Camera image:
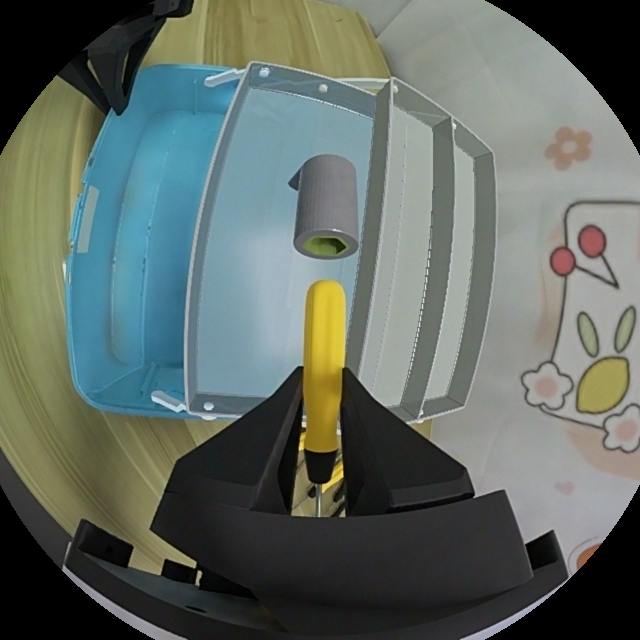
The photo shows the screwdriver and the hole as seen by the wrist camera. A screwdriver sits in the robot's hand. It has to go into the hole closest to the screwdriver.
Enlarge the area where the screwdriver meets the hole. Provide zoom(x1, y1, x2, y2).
zoom(230, 200, 470, 440)
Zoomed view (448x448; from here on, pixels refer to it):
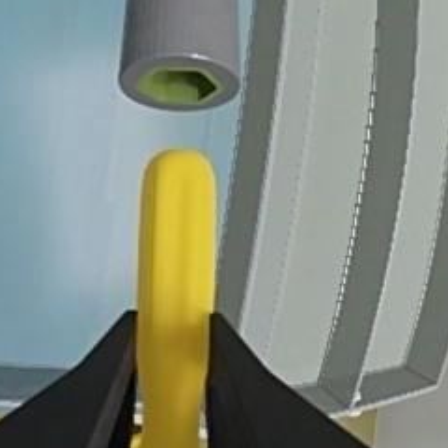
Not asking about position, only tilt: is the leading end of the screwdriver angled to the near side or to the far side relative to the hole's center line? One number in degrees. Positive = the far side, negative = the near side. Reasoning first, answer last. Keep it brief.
If it were straight, the screwdriver would be seen about 71° from end-on
It's seen about 73° from end-on
Its rear end leans 73 - 71 = 2° to the far side, so its leading end points to the near side
Answer: -2
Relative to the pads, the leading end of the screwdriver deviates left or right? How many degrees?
0°
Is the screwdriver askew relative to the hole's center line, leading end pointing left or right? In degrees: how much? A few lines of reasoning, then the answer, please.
Leading end at (179,152)
50 mm back along its center line: (173,355)
If it were straight, that would be at (171,355)
The difference has a component of 1.5 px right
At about 4.2 px/mm, that's 1.5 / 4.2 = 0.4 mm
Its rear end leans asin(0.4 / 50) = 0° that way
Answer: 0°
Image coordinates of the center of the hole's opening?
(179,87)
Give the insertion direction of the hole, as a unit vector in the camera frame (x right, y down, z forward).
[0.04, -0.98, 0.18]
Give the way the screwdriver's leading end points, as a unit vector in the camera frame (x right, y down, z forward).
[0.03, -0.99, 0.15]
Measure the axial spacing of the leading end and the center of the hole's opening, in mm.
17.7
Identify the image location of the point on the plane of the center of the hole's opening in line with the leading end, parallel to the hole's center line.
(181,90)
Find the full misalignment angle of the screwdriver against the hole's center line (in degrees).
2
